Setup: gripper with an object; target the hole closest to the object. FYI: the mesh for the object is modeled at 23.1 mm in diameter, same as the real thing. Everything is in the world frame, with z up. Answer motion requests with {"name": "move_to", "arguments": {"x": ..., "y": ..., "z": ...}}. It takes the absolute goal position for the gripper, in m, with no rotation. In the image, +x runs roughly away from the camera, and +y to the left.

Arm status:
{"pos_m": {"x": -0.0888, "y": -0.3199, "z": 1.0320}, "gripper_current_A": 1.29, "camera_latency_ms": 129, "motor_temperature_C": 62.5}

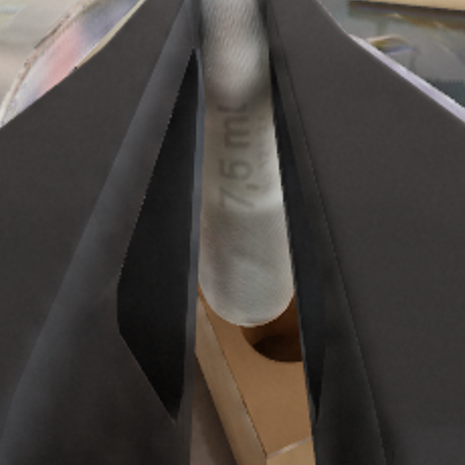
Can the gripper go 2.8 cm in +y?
{"name": "move_to", "arguments": {"x": -0.0888, "y": -0.2919, "z": 1.0320}}
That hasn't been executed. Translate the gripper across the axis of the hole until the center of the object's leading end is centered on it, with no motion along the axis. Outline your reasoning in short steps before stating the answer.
Now at {"x": -0.0888, "y": -0.3199, "z": 1.0320}
Move by {"x": 0.0081, "y": -0.0088, "z": 0.0000}
x: -0.0888 + 0.0081 = -0.0807
y: -0.3199 - 0.0088 = -0.3287
z: 1.0320 + 0.0000 = 1.0320
Answer: {"name": "move_to", "arguments": {"x": -0.0807, "y": -0.3287, "z": 1.0320}}
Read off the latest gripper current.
1.29 A
